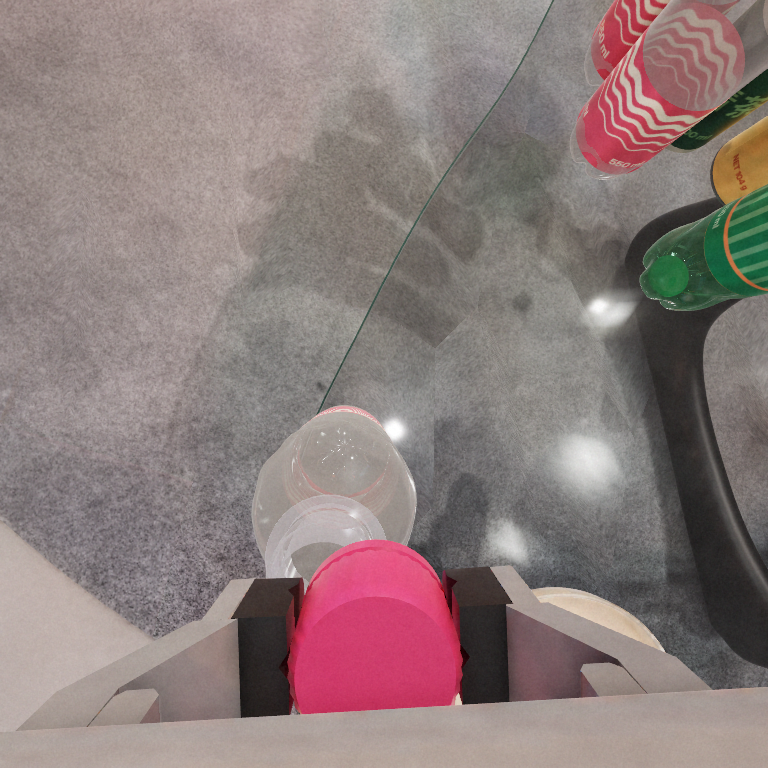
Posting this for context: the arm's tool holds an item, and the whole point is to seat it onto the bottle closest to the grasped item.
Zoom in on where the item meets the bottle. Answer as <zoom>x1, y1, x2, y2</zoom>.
<zoom>180, 388, 560, 768</zoom>
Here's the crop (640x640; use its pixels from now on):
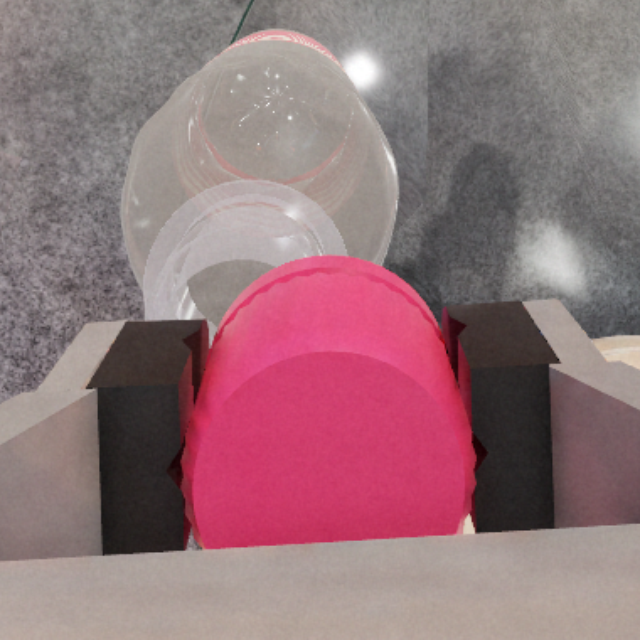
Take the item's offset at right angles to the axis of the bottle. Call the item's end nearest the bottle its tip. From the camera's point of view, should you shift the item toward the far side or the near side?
The near side
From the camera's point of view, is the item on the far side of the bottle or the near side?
The far side
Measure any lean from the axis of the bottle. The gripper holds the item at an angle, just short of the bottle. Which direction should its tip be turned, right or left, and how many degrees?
Left, 2.7 degrees
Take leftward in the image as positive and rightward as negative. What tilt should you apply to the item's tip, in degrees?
2.7°
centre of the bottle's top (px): (239, 340)
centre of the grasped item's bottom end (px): (328, 376)
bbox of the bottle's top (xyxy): [142, 244, 334, 436]
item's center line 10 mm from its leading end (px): (328, 426)
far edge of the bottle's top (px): (236, 436)
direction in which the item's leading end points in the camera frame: [-0.03, 0.00, 1.00]
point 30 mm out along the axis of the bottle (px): (212, 513)
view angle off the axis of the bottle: 27.3 deg
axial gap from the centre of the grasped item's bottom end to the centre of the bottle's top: 4.6 mm
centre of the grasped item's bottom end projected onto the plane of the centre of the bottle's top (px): (326, 356)
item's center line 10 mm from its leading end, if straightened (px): (333, 426)
